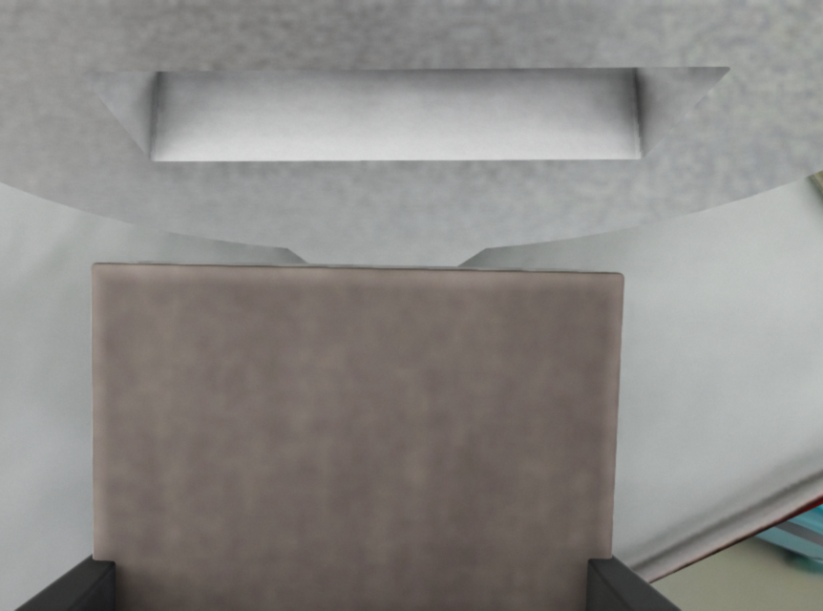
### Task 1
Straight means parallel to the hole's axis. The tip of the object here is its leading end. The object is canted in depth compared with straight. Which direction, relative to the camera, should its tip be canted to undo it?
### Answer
Away from the camera

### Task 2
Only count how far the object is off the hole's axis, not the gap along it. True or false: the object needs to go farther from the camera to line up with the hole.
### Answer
False

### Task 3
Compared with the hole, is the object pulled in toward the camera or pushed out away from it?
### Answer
Pushed out

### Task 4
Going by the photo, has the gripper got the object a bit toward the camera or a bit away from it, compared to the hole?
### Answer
A bit away from the camera, 17.7 mm.

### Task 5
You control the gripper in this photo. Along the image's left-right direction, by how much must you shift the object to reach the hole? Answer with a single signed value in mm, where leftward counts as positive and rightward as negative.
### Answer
-5.4 mm

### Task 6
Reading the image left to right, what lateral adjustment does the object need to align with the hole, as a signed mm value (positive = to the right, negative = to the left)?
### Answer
+5.4 mm
